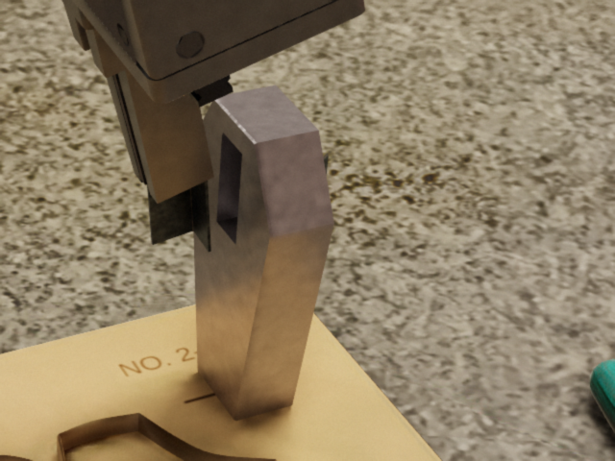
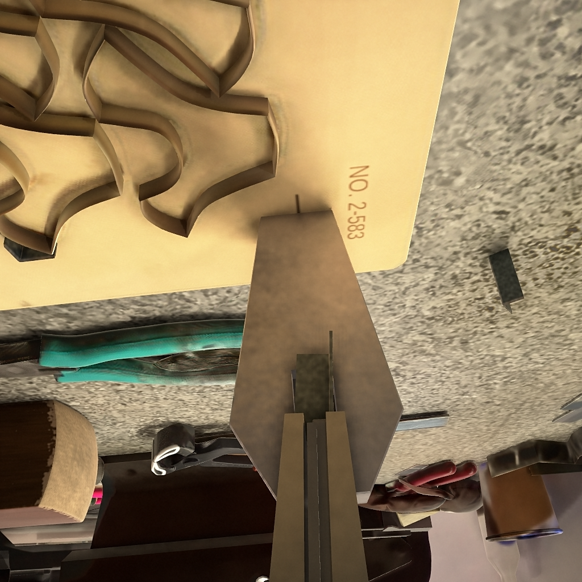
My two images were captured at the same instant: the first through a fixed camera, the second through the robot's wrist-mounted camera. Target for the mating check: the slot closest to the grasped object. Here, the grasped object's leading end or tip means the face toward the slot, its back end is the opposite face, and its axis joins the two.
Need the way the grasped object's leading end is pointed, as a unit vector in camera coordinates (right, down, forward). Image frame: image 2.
[0.07, 0.60, 0.80]

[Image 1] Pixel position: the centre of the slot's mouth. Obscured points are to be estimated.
(229, 188)

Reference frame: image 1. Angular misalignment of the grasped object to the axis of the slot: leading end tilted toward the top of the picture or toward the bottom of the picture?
up

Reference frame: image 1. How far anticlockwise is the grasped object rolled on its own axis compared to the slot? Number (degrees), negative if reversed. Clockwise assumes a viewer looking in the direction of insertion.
-6

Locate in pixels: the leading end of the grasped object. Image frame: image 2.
(314, 399)

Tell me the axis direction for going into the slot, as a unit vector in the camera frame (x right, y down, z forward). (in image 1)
[0.88, -0.20, 0.42]

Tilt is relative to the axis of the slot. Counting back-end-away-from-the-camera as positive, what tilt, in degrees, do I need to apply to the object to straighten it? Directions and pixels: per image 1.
-5 degrees

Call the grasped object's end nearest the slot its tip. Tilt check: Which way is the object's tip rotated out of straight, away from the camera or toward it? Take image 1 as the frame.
The tip is rotated 5° toward the camera.

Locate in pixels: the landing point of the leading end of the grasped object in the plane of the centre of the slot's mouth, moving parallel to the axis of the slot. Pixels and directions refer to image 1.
(228, 196)

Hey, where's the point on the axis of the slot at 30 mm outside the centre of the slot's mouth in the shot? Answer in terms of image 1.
(115, 213)

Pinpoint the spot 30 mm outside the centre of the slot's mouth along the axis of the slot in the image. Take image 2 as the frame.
(313, 376)

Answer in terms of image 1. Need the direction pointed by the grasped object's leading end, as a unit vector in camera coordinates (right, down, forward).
[0.89, -0.32, 0.34]

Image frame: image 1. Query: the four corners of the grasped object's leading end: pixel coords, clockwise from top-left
(190, 152), (207, 175), (211, 251), (194, 228)

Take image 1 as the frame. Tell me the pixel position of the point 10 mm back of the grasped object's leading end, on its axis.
(163, 215)

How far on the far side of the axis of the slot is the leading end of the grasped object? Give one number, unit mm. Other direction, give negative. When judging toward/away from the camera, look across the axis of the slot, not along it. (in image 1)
+1.3

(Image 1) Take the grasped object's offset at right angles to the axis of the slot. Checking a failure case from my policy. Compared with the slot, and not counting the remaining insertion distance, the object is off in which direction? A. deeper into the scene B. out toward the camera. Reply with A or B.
A

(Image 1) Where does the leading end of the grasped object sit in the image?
(201, 202)

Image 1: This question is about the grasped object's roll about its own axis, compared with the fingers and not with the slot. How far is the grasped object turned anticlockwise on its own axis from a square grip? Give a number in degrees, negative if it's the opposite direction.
-2

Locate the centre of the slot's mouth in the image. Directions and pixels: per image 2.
(316, 416)

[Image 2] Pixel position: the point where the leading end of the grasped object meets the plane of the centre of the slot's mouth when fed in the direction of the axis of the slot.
(314, 407)

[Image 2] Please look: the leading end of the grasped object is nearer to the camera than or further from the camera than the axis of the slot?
further
